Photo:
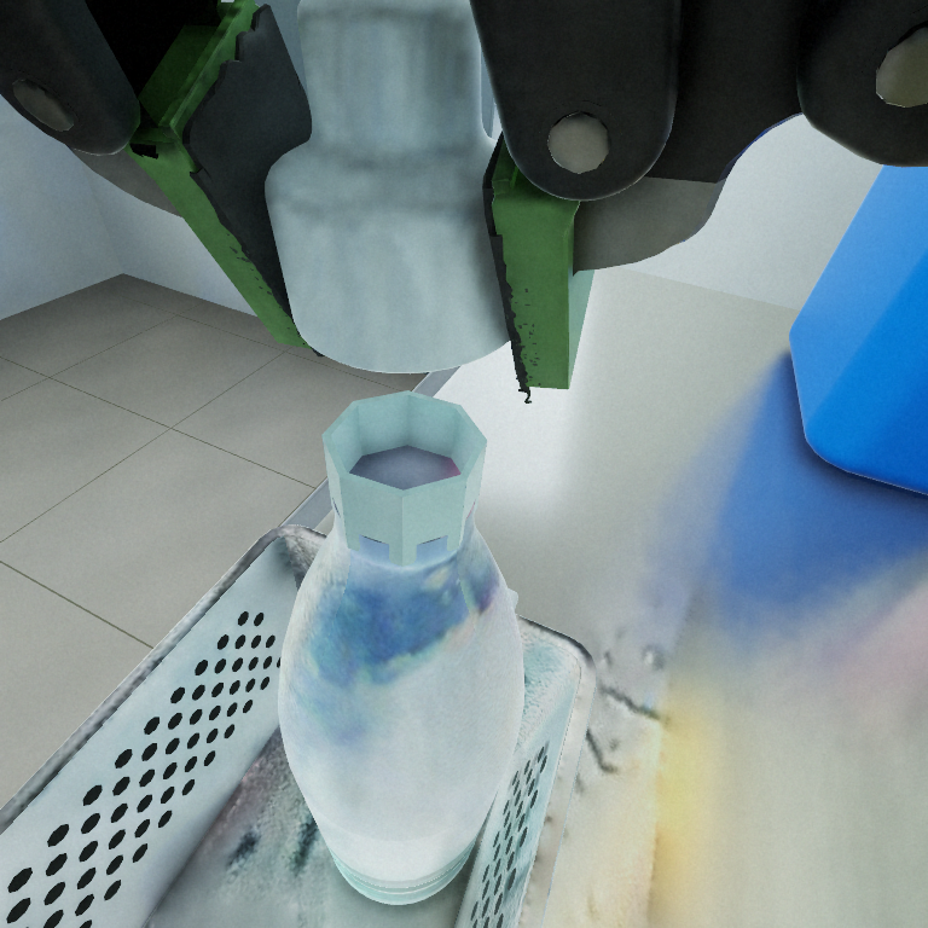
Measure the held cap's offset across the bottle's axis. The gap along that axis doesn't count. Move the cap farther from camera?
No

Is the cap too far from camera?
Yes

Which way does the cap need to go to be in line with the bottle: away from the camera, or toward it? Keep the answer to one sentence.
It needs to go toward the camera.

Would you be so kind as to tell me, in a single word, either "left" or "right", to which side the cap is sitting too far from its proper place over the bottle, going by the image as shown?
right

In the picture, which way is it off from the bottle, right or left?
right

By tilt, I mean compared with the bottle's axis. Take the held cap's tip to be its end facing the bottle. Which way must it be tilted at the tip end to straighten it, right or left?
left

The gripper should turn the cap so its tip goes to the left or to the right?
So the tip goes to the left.

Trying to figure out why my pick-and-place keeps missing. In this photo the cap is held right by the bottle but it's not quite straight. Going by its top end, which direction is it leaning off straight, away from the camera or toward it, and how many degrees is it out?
Toward the camera, 2°
